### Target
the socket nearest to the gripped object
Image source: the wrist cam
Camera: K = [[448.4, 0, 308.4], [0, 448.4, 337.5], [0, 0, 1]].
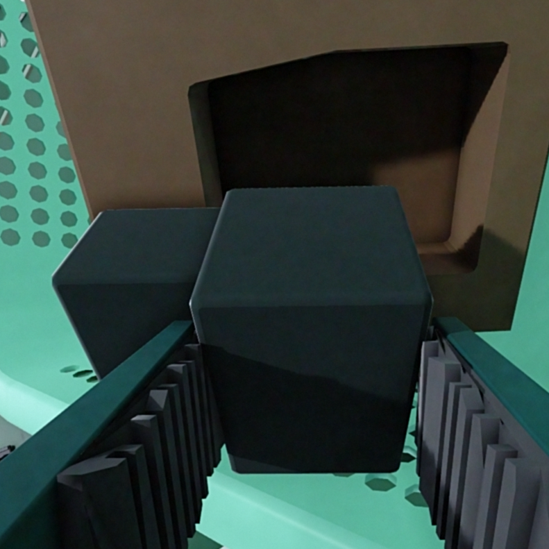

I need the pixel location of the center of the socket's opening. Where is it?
x=347, y=178
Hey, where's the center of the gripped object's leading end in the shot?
x=256, y=280
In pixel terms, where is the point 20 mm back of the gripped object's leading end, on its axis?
x=246, y=336
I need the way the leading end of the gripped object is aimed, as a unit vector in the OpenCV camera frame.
[0.01, -0.67, 0.75]
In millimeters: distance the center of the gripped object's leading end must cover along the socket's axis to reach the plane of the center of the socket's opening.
Unclear from nearly end-on: roughly 0 to 12 mm. A side view would settle it.
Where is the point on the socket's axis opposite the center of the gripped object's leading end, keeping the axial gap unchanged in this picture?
x=349, y=184
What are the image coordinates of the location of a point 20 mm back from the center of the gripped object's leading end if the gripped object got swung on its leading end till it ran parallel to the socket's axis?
x=247, y=321
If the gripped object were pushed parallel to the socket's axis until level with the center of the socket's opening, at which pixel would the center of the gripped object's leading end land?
x=257, y=271
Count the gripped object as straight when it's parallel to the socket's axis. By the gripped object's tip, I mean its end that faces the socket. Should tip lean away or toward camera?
away
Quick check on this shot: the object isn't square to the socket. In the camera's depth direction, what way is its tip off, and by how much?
Toward the camera, 11°
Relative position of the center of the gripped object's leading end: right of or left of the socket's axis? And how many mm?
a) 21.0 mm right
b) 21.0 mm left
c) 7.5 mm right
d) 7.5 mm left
b
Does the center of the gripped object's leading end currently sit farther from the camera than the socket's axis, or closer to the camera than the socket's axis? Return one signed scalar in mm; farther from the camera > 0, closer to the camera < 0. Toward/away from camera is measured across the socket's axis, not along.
+21.9
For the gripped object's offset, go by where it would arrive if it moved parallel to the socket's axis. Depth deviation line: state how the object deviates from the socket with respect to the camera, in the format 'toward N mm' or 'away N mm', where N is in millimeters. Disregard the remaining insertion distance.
away 21.9 mm
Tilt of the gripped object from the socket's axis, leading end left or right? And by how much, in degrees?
1° right
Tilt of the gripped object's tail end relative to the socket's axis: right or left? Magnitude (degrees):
1° left
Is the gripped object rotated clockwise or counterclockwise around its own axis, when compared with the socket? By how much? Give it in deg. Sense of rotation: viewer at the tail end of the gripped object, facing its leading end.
1° clockwise
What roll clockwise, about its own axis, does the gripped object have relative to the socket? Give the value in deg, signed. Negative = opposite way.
+1
